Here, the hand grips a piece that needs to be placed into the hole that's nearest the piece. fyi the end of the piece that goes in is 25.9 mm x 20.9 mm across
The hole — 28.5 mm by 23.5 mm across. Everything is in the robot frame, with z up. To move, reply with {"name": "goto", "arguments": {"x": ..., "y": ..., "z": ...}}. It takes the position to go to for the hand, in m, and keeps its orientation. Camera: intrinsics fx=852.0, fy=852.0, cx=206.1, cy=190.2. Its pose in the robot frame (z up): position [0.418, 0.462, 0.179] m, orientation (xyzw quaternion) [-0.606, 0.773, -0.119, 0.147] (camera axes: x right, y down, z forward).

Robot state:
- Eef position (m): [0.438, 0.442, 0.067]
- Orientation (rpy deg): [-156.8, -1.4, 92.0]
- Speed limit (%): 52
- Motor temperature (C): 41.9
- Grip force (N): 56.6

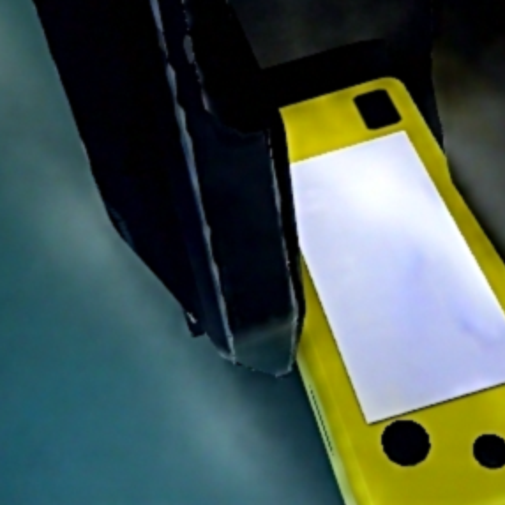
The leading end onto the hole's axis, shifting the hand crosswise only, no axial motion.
{"name": "goto", "arguments": {"x": 0.439, "y": 0.444, "z": 0.069}}

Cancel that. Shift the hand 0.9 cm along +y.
{"name": "goto", "arguments": {"x": 0.438, "y": 0.451, "z": 0.067}}
